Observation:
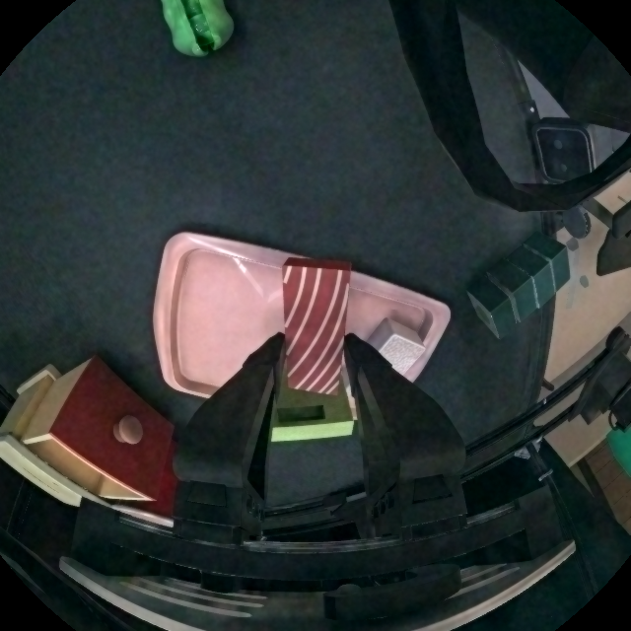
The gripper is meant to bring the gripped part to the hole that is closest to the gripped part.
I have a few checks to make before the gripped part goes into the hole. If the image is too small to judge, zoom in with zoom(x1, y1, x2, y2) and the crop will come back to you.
zoom(160, 250, 380, 470)
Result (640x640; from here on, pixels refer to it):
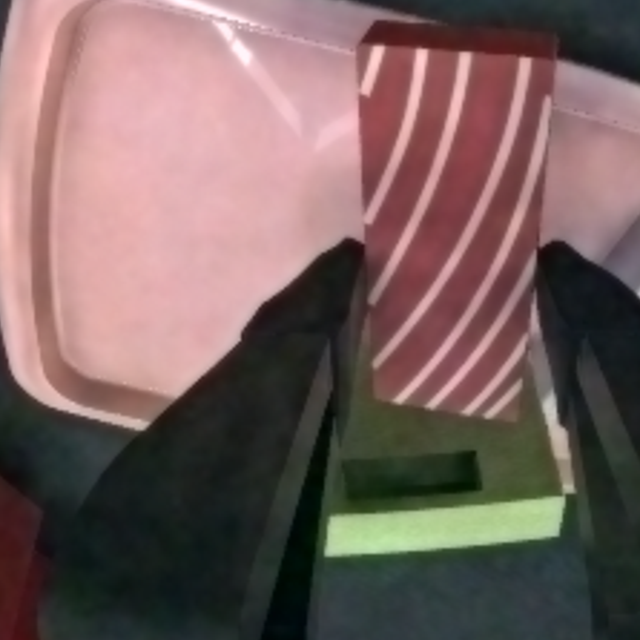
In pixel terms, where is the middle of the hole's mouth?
(410, 475)
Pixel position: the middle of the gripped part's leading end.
(449, 394)
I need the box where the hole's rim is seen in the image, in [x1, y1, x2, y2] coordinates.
[341, 450, 483, 501]
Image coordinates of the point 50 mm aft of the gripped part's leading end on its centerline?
(455, 174)
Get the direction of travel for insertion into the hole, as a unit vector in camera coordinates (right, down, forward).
[0.00, 0.83, 0.56]
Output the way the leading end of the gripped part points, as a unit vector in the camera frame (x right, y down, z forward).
[-0.02, 0.83, 0.56]
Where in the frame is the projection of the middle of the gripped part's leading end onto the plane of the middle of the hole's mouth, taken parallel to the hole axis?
(449, 458)
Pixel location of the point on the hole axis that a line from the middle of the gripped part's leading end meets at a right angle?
(406, 412)
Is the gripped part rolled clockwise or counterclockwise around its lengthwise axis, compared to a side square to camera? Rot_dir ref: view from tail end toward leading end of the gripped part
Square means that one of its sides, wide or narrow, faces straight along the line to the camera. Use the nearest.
clockwise
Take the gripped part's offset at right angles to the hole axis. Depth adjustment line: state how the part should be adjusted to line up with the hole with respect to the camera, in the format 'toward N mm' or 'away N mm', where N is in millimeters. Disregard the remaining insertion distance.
toward 4 mm
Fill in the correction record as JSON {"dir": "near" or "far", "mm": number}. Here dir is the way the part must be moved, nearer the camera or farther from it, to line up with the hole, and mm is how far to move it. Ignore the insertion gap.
{"dir": "near", "mm": 4}
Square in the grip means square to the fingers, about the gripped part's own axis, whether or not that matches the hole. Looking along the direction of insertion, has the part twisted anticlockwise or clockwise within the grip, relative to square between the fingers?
clockwise
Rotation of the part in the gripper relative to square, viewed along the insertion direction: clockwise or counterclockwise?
Clockwise
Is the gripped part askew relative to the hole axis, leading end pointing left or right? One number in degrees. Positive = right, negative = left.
-1
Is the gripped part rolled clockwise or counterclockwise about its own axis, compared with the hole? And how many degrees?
clockwise, 16 degrees
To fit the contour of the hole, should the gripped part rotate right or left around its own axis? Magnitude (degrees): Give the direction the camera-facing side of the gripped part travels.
right, 16 degrees
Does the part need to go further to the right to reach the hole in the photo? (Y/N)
N
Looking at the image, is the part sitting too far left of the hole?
No
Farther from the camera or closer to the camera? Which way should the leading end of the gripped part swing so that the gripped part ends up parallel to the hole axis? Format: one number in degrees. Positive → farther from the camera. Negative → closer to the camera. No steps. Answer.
0
